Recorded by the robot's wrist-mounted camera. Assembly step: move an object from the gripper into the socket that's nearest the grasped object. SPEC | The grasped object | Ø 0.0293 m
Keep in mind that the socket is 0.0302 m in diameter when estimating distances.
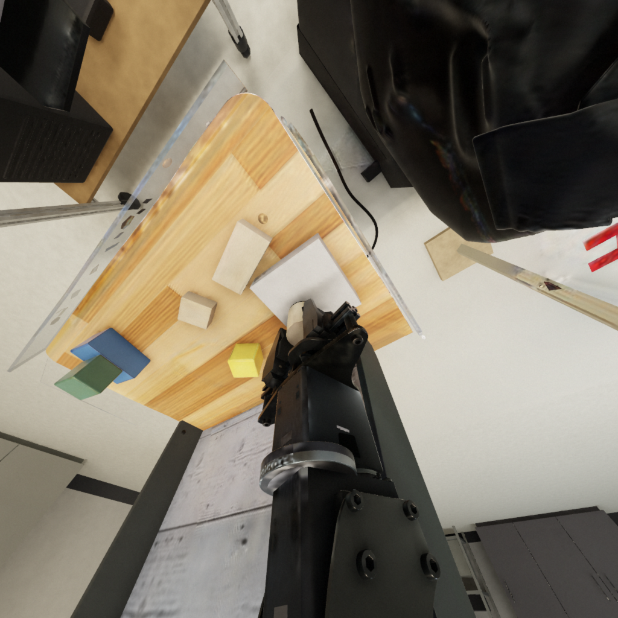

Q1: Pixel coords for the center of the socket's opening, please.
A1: [303, 314]

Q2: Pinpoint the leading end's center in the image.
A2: [303, 314]

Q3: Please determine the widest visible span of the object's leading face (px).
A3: 31 px

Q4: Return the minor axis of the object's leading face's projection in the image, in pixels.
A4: 26 px

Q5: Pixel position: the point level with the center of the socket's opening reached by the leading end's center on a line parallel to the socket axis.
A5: [303, 311]

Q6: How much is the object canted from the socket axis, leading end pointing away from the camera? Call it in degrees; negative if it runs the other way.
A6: 1

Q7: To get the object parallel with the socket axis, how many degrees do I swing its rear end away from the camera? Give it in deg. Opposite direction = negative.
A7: 1
